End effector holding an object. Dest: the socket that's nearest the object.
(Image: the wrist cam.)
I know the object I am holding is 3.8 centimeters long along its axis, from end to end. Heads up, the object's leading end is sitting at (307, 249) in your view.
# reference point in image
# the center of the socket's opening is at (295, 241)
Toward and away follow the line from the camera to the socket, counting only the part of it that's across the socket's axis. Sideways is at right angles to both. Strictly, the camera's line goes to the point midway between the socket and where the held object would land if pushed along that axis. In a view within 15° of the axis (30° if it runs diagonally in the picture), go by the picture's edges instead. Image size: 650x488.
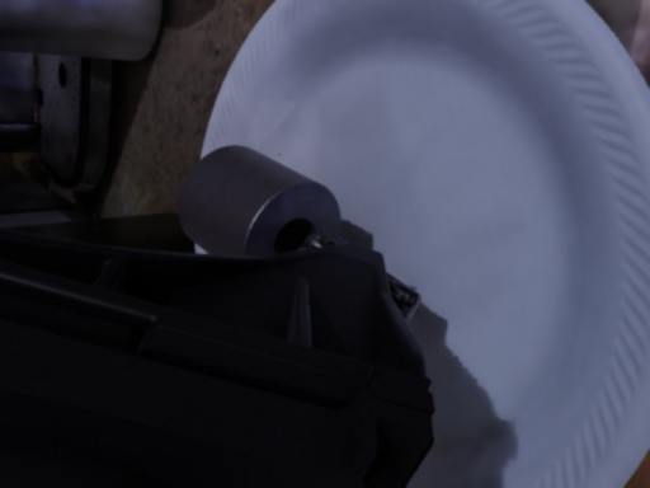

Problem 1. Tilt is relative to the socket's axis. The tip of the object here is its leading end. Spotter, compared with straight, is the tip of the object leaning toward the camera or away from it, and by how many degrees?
Toward the camera, 23°
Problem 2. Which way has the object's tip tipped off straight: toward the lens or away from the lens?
Toward the lens, by 23°.
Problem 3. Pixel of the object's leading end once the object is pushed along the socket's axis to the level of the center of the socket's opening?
(295, 242)
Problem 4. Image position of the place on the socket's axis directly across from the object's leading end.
(307, 249)
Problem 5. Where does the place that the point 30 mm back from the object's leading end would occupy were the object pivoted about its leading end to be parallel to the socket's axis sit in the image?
(374, 292)
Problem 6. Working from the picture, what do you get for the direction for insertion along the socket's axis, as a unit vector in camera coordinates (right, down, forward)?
[-0.65, -0.40, 0.64]
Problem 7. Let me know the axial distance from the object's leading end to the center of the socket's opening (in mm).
6.1 mm
